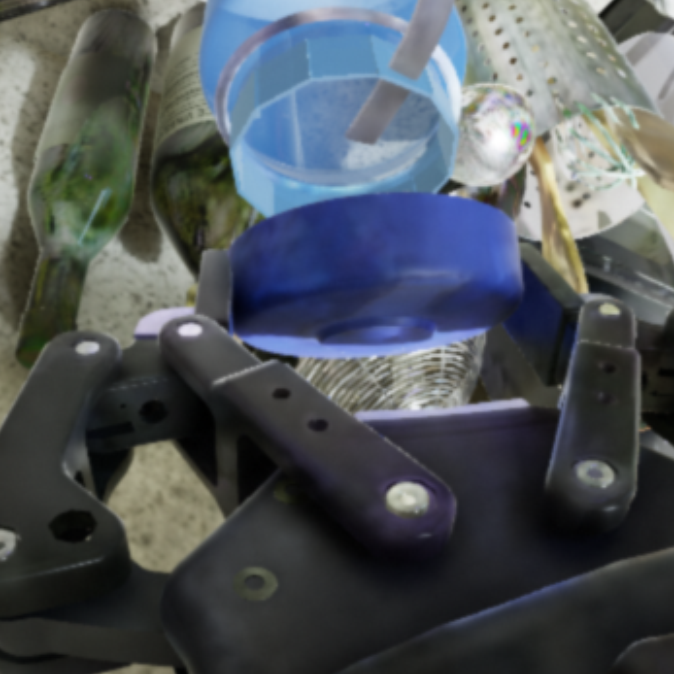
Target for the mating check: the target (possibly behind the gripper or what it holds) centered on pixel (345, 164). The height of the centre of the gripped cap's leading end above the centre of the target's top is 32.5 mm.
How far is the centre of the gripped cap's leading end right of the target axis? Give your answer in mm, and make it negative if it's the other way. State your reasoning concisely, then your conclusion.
Leading end at (373, 252), target at (345, 164)
Gap along the axis ≈ 32.5 mm
Pushed straight on, it lands at (359, 159)
Its miss has a component of 14.3 px right
Scale that way ≈ 3.49 px/mm
Offset = 14.3 / 3.49 = 4.1 mm
Answer: 4.1
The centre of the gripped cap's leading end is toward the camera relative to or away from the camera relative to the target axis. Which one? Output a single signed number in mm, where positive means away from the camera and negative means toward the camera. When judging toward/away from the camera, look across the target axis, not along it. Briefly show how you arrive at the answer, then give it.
Leading end at (373, 252), target at (345, 164)
Gap along the axis ≈ 32.5 mm
Pushed straight on, it lands at (359, 159)
Its miss has a component of 2.4 px toward the camera
Scale that way ≈ 2.4 px/mm
Offset = 2.4 / 2.4 = 1.0 mm
Answer: -1.0
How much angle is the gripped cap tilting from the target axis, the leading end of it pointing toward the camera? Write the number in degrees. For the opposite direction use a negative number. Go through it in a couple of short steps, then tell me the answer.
If it were straight, the gripped cap would be seen about 55° from end-on
It's seen about 69° from end-on
Its tail end leans 69 - 55 = 14° away from the camera, so its leading end points toward the camera
Answer: 14
